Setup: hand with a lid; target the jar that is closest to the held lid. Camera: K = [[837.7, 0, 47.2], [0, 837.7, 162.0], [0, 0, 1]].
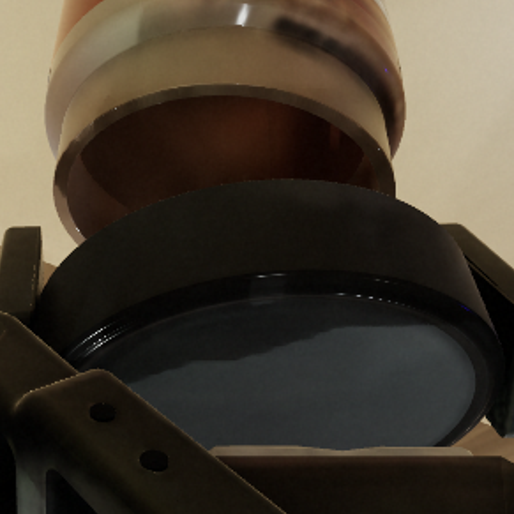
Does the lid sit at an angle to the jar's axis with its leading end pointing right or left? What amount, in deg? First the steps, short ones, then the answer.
Leading end at [245, 323]
10 mm back along its center line: [254, 374]
If it were straight, that would be at [246, 375]
The difference has a component of 8.6 px right
At about 6.14 px/mm, that's 8.6 / 6.14 = 1.4 mm
Its rear end leans asin(1.4 / 10) = 8° that way, so its leading end points left
Answer: 8° left
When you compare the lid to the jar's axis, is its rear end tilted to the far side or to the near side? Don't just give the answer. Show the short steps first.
If it were straight, the lid would be seen about 59° from end-on
It's seen about 57° from end-on
Its rear end leans 59 - 57 = 2° to the near side, so its leading end points to the far side
Answer: Near side
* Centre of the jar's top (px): [217, 206]
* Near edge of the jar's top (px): [214, 82]
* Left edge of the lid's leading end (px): [37, 342]
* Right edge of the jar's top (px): [396, 206]
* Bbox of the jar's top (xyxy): [54, 83, 396, 298]
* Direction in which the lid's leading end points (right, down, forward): [0.00, -0.71, 0.71]
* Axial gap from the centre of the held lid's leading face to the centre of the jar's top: 26.8 mm
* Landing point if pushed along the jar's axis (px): [242, 205]
